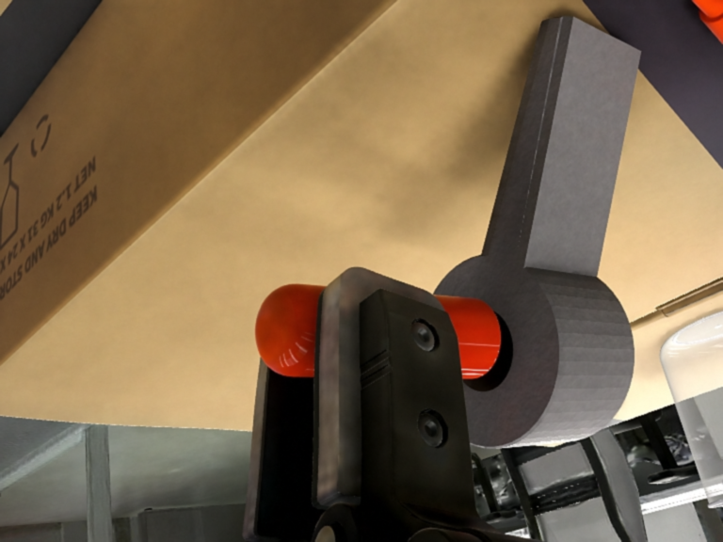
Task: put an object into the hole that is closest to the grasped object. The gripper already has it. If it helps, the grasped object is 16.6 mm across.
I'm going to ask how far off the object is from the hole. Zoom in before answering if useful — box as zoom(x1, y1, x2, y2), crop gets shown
zoom(170, 152, 560, 542)
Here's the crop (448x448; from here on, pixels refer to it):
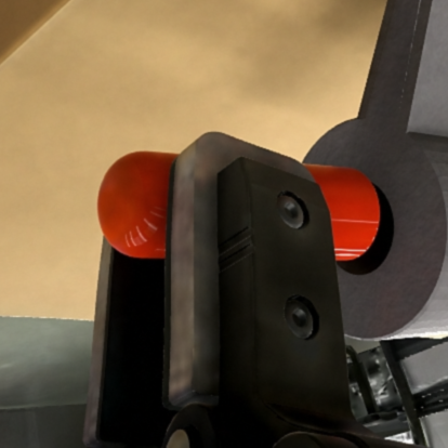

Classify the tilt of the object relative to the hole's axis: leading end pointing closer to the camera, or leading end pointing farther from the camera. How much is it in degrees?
1° closer

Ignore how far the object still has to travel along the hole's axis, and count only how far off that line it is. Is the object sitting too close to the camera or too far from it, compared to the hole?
Too close

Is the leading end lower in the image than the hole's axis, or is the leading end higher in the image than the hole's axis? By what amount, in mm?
2.3 mm higher
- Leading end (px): [347, 213]
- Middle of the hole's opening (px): [357, 226]
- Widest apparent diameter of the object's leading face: 92 px
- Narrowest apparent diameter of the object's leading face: 65 px
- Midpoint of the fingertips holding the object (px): [207, 195]
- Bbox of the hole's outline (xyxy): [323, 178, 394, 275]
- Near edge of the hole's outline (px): [394, 228]
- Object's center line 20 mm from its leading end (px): [259, 209]
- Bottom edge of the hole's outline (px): [356, 275]
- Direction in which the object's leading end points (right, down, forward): [0.82, 0.09, 0.56]

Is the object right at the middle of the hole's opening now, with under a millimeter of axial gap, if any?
No
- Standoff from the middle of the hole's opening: 6.4 mm
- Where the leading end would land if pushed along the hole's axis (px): [371, 214]
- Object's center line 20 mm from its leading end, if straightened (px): [261, 209]
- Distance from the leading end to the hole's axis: 4.3 mm
